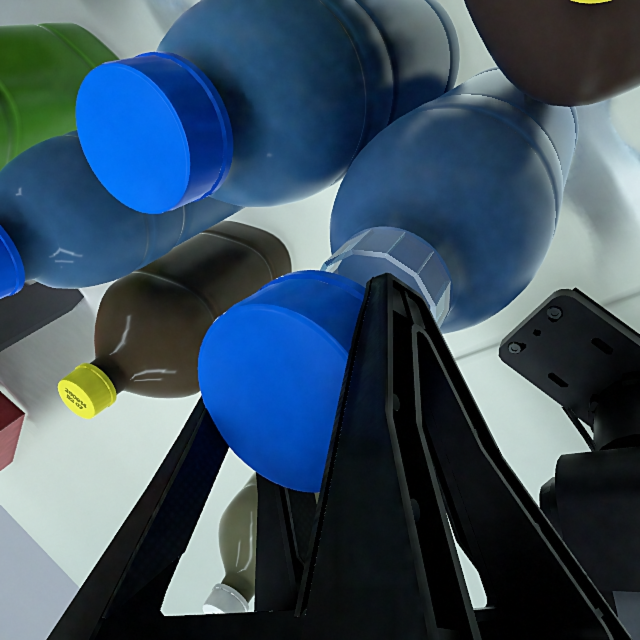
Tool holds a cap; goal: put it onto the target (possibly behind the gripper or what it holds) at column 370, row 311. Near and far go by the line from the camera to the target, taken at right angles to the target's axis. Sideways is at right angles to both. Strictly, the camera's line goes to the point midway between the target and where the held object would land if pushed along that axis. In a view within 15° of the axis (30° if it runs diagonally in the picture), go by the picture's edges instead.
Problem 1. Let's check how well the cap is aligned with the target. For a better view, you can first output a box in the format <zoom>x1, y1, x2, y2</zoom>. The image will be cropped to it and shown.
<zoom>140, 170, 520, 550</zoom>
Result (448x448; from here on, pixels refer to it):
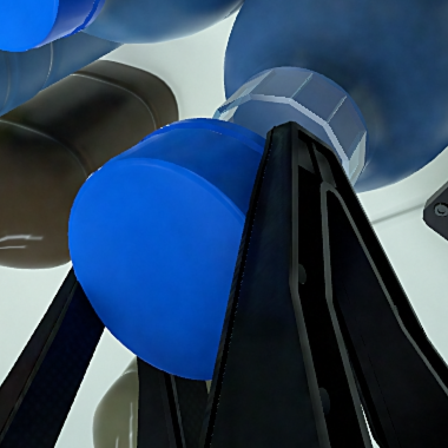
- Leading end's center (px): [216, 228]
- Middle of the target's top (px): [271, 167]
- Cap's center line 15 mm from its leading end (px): [174, 265]
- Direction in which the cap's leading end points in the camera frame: [0.48, -0.34, 0.81]

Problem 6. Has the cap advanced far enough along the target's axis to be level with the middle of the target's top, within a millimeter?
No
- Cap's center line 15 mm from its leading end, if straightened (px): [178, 276]

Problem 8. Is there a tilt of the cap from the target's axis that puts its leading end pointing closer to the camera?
No

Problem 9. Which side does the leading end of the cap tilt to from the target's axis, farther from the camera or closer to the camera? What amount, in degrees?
Farther, 6°

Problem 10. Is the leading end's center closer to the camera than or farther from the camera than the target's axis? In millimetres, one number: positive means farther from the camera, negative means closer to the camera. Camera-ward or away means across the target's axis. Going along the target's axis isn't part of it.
-2.4

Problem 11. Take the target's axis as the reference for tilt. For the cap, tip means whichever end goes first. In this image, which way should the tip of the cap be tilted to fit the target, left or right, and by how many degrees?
Left, 7 degrees

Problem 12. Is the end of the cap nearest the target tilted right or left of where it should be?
right
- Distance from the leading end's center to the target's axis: 2.7 mm
